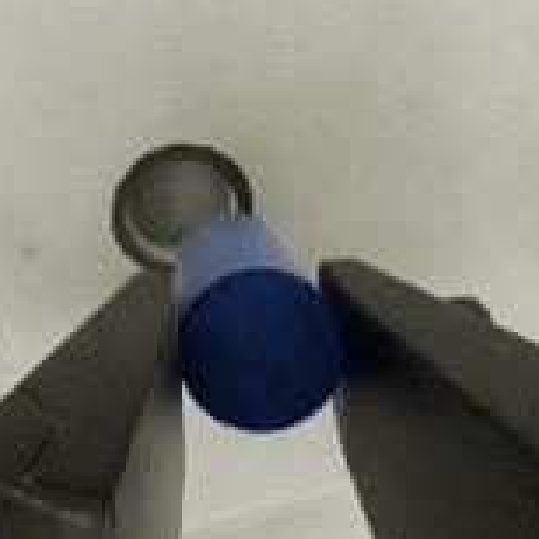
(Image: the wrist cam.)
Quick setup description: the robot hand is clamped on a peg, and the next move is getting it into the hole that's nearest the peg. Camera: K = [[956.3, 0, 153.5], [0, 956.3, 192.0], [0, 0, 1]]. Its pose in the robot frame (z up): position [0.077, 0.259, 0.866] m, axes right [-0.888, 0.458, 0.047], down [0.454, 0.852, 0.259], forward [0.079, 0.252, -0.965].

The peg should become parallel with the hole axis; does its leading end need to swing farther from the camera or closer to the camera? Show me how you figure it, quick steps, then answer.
Leading end at (229, 265)
30 mm back along its center line: (245, 309)
If it were straight, that would be at (261, 351)
The difference has a component of 42.6 px closer to the camera
At about 7.91 px/mm, that's 42.6 / 7.91 = 5.4 mm
Its back end leans asin(5.4 / 30) = 10° that way, so its leading end points farther from the camera
So: closer
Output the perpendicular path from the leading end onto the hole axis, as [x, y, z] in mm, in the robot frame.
[3.2, -7.7, 0.0]
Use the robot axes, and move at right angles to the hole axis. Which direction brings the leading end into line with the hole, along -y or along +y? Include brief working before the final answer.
Move right ≈ -4.4 mm, along [-0.99, 0.16, 0.00]
Move farther from the camera ≈ -7.1 mm, along [0.16, 0.99, 0.00]
y: -4.4 × 0.16 + -7.1 × 0.99 = -7.7 mm
So: -y
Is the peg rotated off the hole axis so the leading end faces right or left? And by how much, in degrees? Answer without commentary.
0°
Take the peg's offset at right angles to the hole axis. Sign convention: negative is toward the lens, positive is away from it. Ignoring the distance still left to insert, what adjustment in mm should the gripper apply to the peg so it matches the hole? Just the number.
-7.1
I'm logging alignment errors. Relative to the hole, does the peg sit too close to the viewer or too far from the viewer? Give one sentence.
It sits too far from the viewer.
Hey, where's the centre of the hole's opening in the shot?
(182, 213)
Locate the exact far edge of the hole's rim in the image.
(198, 263)
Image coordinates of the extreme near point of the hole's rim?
(165, 162)
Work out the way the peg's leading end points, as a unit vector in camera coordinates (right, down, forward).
[0.02, -0.09, 1.00]
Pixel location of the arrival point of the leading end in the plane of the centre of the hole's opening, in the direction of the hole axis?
(222, 246)
